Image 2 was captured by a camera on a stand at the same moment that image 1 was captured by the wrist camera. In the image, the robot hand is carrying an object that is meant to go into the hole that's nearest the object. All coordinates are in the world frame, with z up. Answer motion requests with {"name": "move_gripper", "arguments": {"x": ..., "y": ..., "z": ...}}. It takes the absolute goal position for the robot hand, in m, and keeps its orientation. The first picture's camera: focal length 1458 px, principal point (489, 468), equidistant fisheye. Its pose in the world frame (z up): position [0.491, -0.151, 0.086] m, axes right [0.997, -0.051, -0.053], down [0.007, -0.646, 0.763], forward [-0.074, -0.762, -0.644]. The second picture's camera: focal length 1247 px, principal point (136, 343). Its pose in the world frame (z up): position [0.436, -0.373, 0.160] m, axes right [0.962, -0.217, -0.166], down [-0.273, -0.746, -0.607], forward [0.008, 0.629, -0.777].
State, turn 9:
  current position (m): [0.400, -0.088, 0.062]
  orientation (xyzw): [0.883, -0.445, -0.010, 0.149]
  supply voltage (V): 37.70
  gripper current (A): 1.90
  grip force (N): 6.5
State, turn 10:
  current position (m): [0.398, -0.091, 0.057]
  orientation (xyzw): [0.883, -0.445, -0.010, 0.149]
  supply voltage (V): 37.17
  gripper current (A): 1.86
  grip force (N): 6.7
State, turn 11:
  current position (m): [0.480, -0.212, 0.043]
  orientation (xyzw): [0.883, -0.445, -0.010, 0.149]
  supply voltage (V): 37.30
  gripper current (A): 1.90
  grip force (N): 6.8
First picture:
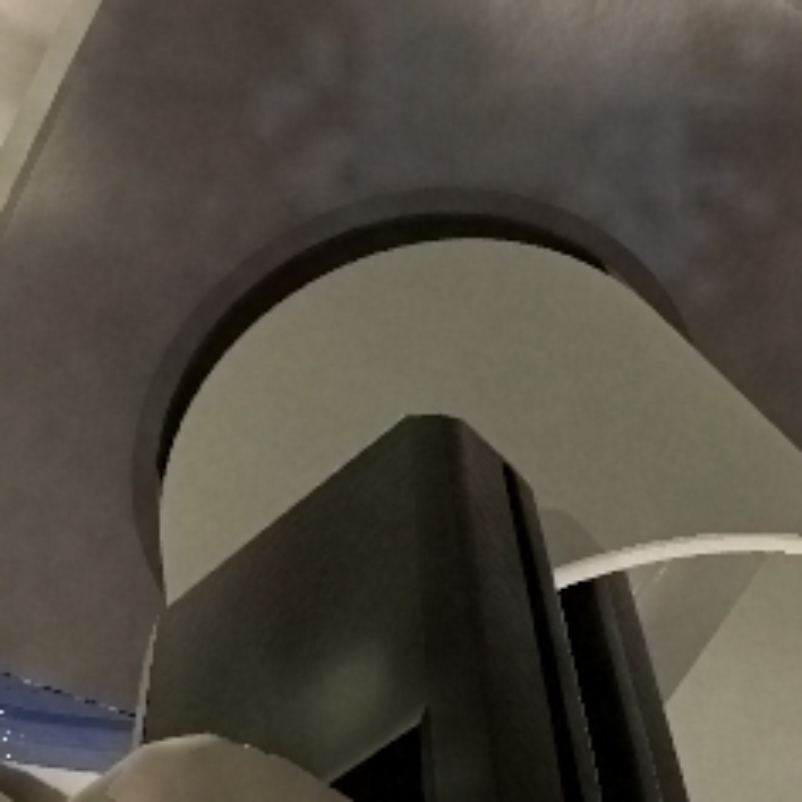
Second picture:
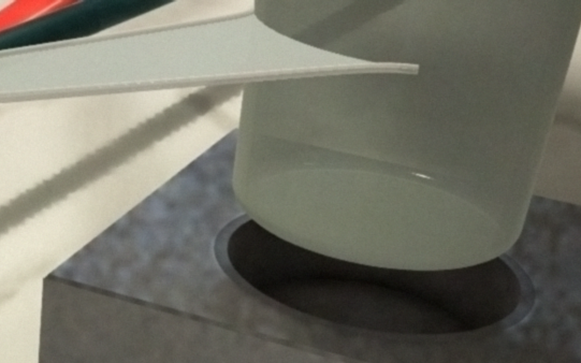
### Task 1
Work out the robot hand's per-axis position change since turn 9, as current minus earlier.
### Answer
[0.080, -0.124, -0.019]

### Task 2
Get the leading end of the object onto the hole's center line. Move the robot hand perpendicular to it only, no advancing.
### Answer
{"name": "move_gripper", "arguments": {"x": 0.481, "y": -0.214, "z": 0.043}}
